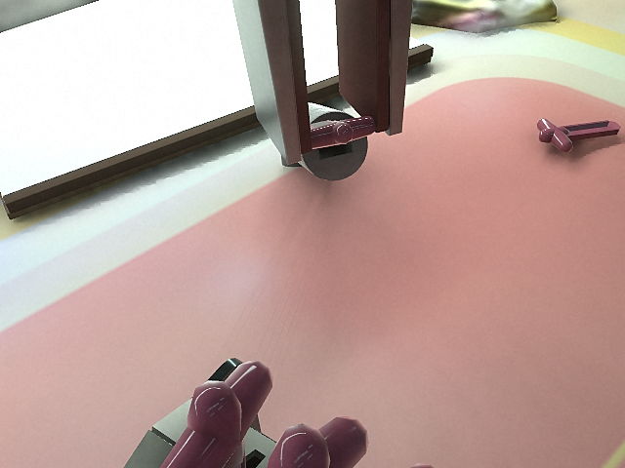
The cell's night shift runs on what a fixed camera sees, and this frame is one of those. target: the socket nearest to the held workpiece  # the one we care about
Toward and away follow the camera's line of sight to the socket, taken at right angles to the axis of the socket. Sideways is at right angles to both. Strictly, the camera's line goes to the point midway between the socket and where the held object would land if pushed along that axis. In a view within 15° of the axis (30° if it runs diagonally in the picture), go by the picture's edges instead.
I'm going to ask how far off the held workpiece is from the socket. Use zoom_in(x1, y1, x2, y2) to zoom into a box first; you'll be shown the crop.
zoom_in(250, 50, 380, 180)
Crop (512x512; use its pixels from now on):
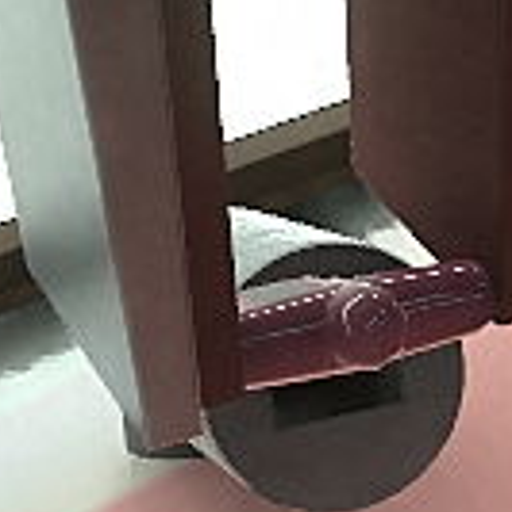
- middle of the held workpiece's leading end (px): (261, 300)
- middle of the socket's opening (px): (334, 379)
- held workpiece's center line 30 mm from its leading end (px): (373, 329)
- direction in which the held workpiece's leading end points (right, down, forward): [-0.22, -0.22, 0.95]
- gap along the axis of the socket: 3 mm
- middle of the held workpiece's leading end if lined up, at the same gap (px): (346, 385)
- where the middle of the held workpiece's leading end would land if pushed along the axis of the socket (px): (251, 296)
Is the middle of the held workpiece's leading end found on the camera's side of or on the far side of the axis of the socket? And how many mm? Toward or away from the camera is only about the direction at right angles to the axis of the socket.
camera's side, 8 mm
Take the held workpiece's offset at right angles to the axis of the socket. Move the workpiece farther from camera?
Yes
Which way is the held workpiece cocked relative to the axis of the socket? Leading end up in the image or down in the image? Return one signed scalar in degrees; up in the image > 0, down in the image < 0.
-2.0
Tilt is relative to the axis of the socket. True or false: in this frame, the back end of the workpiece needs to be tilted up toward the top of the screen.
False
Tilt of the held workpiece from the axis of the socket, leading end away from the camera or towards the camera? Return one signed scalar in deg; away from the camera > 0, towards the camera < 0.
1.1
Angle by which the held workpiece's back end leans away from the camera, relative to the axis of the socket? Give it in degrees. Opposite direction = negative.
-1.1
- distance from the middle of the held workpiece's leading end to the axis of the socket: 9 mm
